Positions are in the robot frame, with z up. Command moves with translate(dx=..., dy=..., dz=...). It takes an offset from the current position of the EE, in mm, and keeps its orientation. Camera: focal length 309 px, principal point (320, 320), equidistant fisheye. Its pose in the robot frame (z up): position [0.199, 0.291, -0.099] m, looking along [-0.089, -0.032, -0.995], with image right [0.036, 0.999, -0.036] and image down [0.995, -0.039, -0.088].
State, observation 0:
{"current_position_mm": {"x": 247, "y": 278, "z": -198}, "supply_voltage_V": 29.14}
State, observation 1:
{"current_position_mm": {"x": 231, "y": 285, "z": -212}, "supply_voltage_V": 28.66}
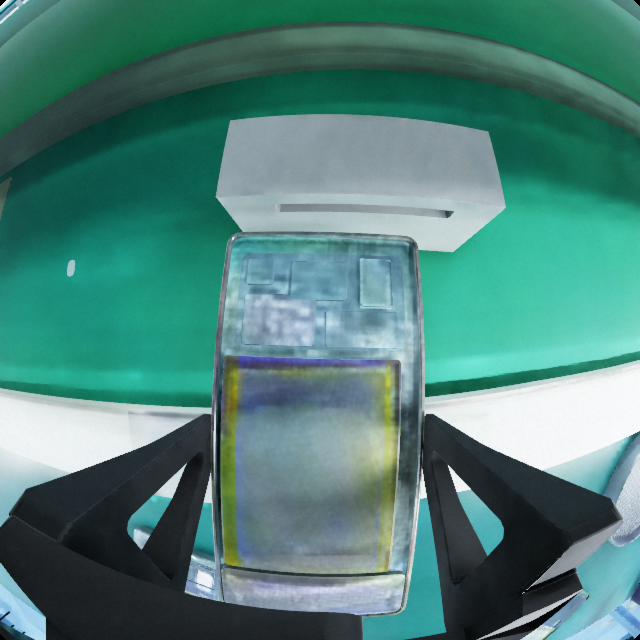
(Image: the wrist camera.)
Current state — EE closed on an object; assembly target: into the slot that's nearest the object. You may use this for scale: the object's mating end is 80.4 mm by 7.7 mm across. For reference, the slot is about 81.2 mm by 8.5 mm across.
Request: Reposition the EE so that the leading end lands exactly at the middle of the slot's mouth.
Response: translate(dx=-13, dy=20, dz=-3)
